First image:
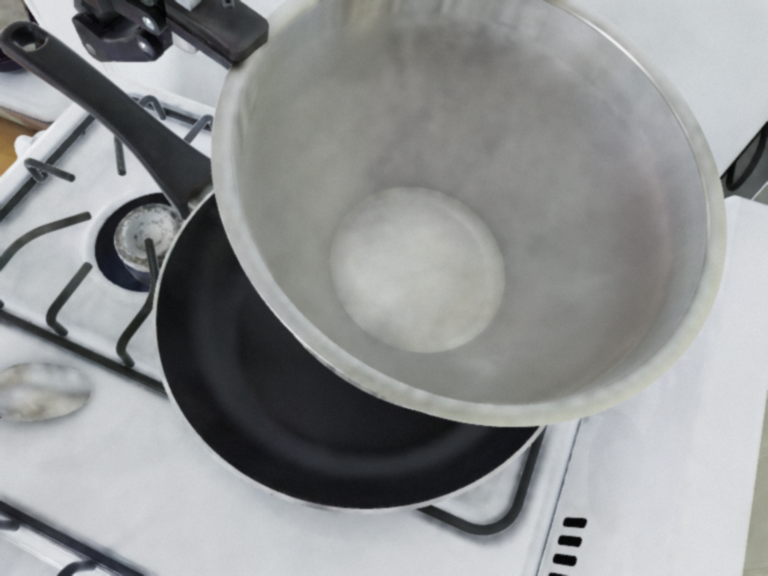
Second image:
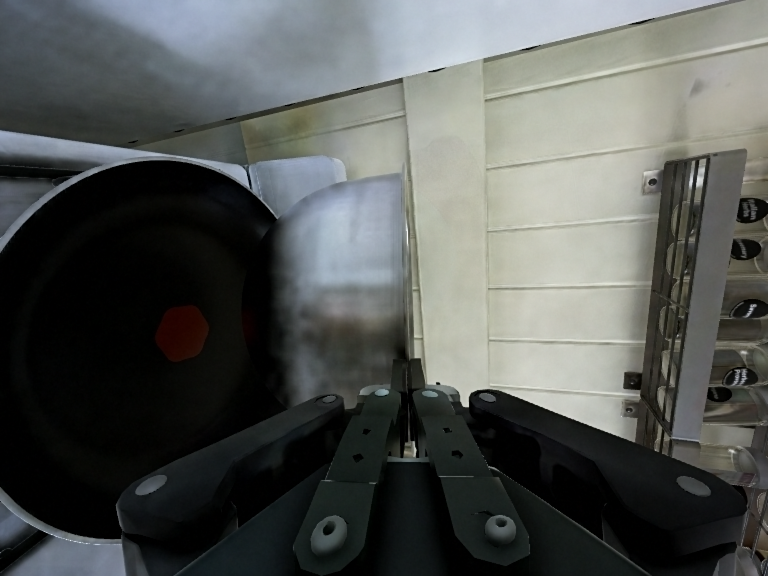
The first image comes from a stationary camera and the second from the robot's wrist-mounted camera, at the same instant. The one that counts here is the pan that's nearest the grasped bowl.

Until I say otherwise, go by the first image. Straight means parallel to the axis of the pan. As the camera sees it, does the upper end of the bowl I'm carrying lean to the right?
Yes

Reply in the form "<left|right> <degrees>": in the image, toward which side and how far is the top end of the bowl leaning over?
right 10

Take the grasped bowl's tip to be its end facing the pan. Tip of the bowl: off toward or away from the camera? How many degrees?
Away, 7°

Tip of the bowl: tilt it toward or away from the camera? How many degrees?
Toward, 7°

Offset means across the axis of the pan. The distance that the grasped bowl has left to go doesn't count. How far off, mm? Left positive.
-29.7 mm
